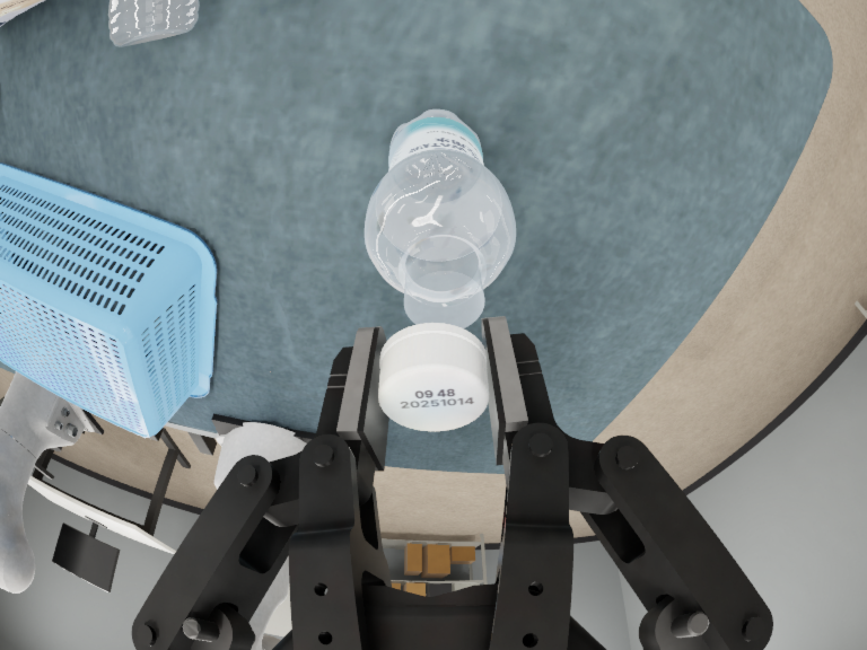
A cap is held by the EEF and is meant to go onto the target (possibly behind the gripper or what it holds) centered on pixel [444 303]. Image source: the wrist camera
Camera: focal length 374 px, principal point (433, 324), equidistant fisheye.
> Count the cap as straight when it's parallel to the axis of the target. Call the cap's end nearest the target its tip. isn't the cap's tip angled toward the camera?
no
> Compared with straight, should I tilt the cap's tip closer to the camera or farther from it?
Closer to the camera.
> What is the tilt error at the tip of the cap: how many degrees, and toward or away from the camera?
1.5° away from the camera
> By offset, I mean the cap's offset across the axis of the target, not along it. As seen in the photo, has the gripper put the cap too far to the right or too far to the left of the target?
It has put it too far to the left.
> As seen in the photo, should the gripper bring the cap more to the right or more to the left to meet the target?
It should bring it more to the right.
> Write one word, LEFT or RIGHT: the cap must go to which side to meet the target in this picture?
RIGHT
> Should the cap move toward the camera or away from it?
toward
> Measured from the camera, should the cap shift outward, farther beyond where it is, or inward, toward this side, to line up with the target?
Inward
